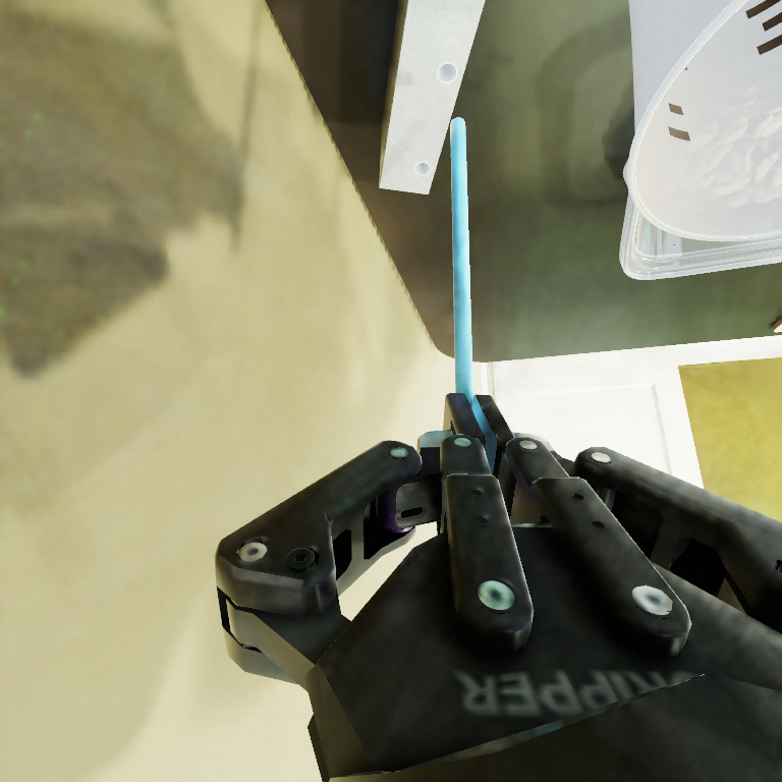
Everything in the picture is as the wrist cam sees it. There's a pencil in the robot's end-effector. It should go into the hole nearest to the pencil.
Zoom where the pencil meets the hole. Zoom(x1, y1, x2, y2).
zoom(360, 40, 530, 210)
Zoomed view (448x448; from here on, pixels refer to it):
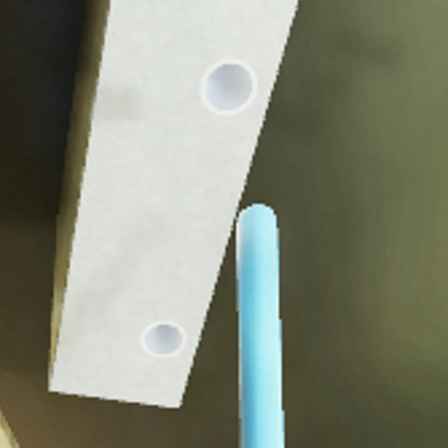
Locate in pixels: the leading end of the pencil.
[256, 218]
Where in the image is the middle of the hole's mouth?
[228, 87]
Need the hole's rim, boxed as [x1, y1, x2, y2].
[205, 63, 252, 111]
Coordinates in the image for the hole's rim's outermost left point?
[204, 90]
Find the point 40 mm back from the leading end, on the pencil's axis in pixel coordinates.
[261, 412]
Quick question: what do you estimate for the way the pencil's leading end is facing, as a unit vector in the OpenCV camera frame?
[0.02, -0.97, 0.25]
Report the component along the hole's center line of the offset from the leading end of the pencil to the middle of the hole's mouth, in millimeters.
27.6 mm
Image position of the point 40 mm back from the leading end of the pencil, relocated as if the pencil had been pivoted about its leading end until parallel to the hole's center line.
[261, 394]
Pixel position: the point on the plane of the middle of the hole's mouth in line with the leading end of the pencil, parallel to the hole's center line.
[253, 109]
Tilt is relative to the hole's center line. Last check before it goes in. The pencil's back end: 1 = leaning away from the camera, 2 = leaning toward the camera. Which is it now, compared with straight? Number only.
1
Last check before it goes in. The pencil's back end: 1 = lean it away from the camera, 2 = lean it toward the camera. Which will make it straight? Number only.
2
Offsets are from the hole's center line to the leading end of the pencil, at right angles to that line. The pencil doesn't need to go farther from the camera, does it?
No, it doesn't.
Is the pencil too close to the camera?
No.
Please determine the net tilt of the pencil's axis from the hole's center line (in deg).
6.1°
